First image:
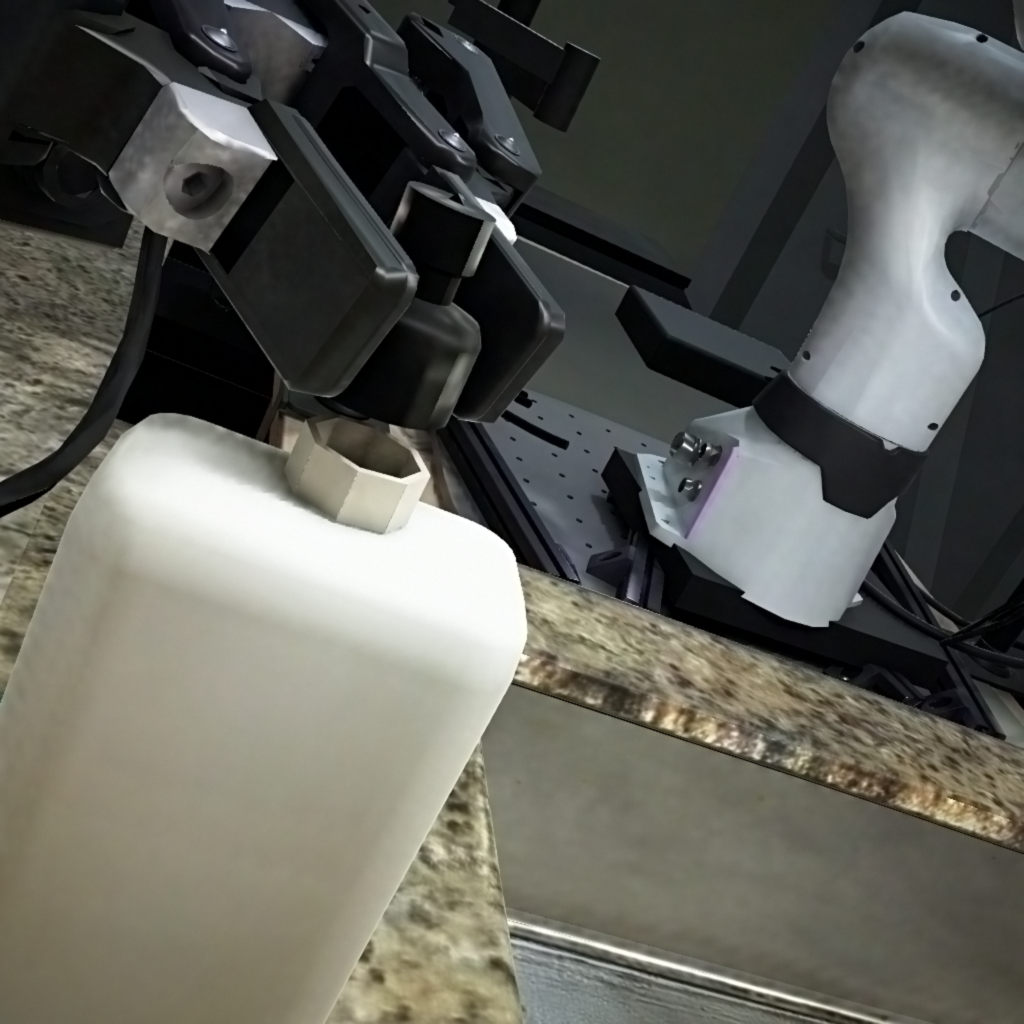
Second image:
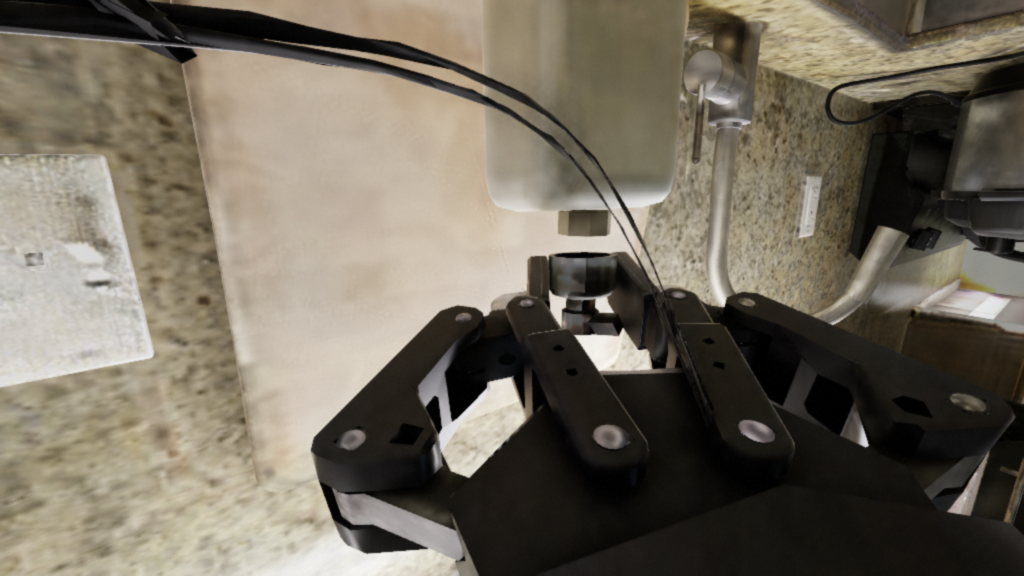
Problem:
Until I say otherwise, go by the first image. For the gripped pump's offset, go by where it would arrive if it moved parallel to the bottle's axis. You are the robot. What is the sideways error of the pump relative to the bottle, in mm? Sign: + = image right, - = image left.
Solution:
-3 mm
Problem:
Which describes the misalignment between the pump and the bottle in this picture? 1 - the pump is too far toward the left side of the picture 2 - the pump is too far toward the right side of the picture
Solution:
1
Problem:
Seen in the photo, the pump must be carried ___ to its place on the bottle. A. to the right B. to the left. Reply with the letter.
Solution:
A
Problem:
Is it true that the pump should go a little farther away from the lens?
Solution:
No
